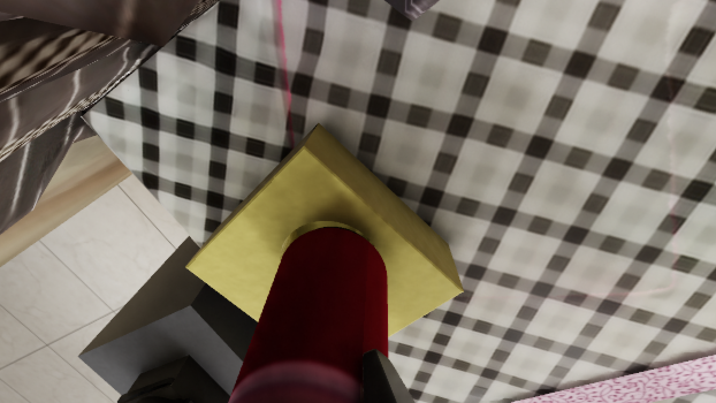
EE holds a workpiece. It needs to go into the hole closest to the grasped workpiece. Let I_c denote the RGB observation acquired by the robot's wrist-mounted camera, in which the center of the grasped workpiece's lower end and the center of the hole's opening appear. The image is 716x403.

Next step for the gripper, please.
Tilt the workpiece's rear end 8° further from the camera, pivoting on its leading end. Shift the workpiece 2.5 mm to the left and 2.4 mm further from the camera. Then push it straight in.
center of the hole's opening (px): [329, 264]
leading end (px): [334, 267]
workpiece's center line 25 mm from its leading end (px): [328, 303]
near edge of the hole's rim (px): [337, 222]
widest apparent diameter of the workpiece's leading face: 92 px
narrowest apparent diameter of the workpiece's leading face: 81 px
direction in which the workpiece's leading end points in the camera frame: [0.09, -0.22, 0.97]
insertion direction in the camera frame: [0.12, -0.36, 0.92]
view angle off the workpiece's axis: 33°
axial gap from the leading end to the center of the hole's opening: 4.4 mm
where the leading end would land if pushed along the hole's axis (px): [335, 261]
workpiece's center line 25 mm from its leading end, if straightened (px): [326, 310]
